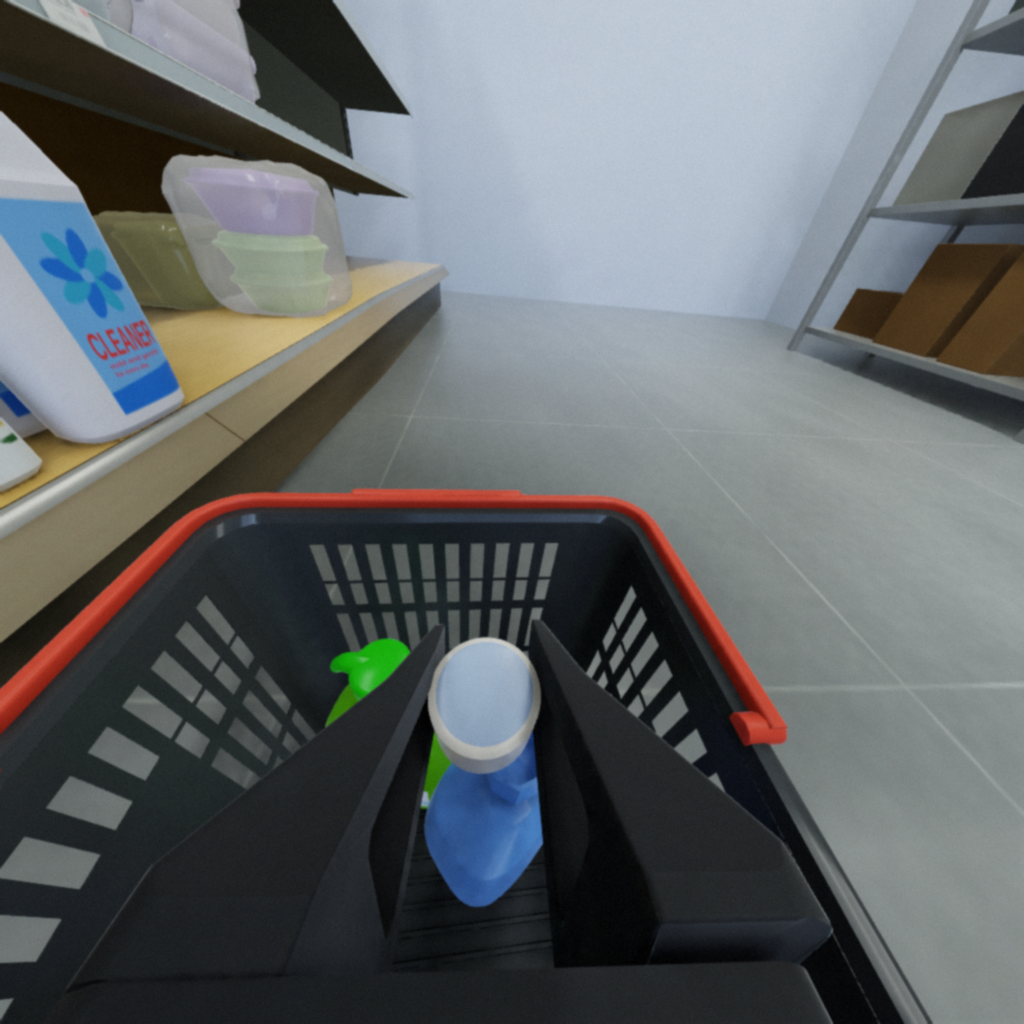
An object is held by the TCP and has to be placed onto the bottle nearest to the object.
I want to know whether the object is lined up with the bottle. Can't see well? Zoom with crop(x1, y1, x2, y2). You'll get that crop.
crop(360, 640, 590, 870)
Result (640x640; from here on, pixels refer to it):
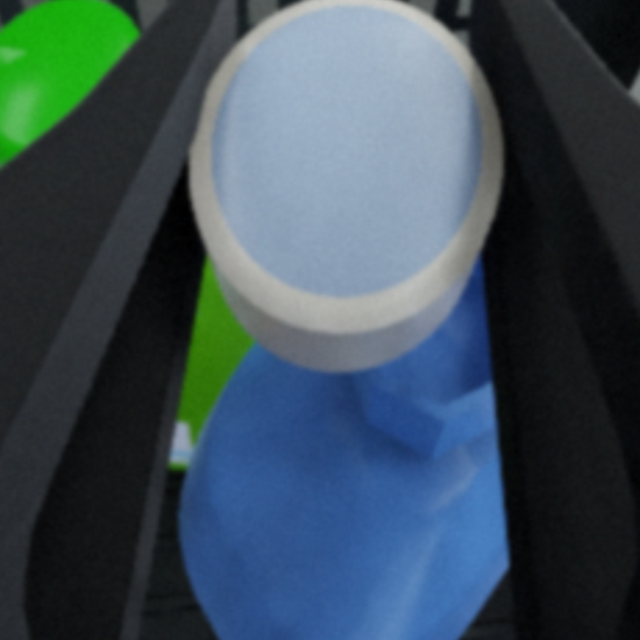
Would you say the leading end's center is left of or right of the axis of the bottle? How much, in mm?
left, 12.8 mm
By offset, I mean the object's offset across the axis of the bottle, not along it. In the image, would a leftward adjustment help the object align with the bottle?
No
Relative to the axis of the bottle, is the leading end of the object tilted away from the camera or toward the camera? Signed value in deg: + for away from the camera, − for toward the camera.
+5
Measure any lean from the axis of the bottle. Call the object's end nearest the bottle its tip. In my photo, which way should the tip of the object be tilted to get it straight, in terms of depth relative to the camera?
Toward the camera
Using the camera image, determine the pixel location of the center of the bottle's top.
(442, 298)
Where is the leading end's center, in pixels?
(346, 205)
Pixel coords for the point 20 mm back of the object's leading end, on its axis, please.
(348, 142)
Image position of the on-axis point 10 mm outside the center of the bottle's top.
(450, 269)
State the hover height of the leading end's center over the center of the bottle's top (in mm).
24.9 mm
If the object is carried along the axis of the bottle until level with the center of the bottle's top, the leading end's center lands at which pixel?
(341, 285)
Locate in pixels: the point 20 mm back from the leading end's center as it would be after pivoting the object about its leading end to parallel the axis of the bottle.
(351, 121)
